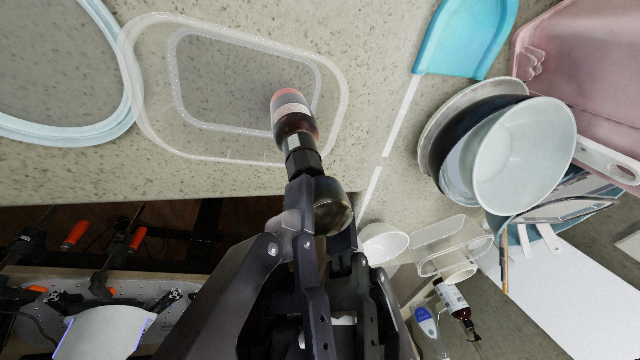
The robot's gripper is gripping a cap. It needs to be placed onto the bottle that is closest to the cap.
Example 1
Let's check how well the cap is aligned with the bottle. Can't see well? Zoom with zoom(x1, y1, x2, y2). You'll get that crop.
zoom(270, 140, 370, 240)
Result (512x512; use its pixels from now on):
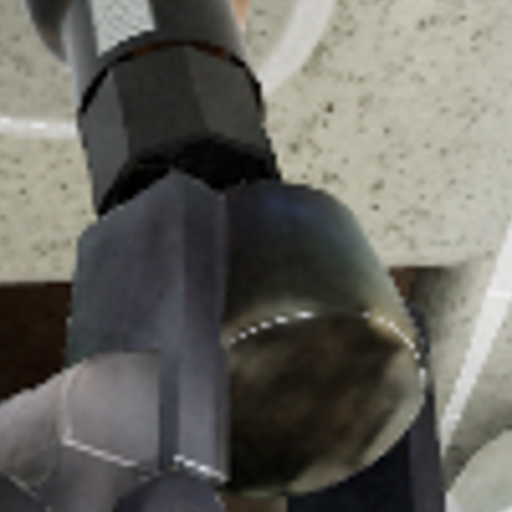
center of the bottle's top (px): [195, 209]
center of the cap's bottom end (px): [250, 278]
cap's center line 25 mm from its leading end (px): [304, 414]
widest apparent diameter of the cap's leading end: 247 px
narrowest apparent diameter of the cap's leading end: 178 px
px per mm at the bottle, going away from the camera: 5.2
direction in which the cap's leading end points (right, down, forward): [-0.26, -0.59, 0.76]
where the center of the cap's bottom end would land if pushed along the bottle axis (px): [233, 221]
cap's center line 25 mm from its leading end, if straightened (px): [293, 423]
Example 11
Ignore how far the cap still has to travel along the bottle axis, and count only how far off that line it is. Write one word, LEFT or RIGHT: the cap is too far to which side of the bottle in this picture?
RIGHT
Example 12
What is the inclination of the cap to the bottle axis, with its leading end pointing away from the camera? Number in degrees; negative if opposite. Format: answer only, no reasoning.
+2
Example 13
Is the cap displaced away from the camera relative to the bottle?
Yes
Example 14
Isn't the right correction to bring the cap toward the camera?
Yes
